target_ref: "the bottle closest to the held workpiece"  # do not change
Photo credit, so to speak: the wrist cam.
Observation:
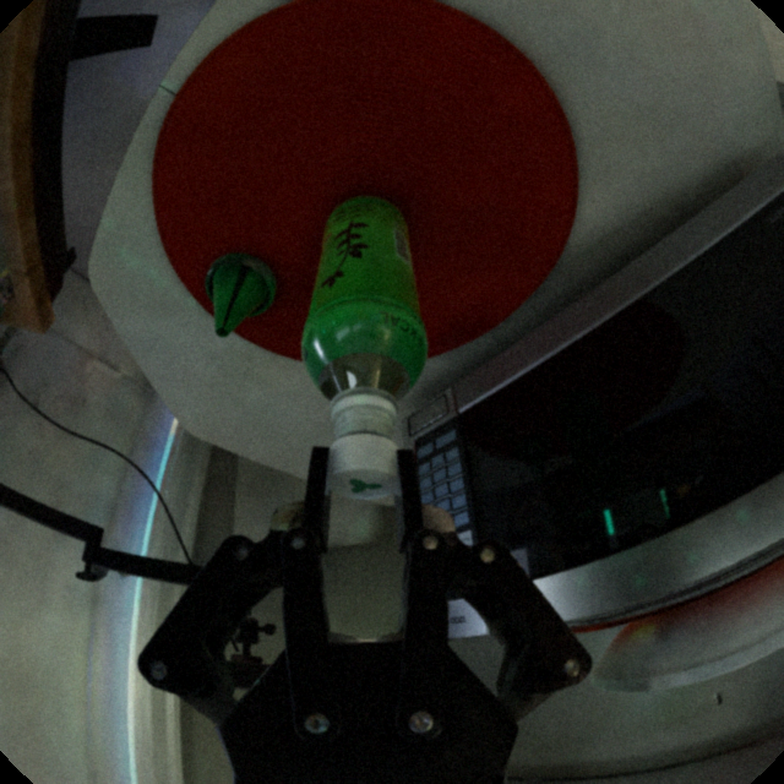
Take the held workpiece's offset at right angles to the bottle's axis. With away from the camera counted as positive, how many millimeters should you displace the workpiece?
3.2 mm
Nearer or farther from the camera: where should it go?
farther
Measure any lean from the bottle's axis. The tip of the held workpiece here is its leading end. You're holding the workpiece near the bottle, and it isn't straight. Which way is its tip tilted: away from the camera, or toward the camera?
away
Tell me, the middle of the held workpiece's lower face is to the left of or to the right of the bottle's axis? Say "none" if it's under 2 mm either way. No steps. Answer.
none
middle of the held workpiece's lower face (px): [363, 452]
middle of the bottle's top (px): [364, 444]
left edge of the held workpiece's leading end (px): [328, 451]
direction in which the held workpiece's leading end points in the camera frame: [-0.04, -0.77, 0.64]
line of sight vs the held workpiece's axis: 60°
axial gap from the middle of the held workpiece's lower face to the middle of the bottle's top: 5.6 mm
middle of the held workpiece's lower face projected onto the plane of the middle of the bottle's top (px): [363, 440]
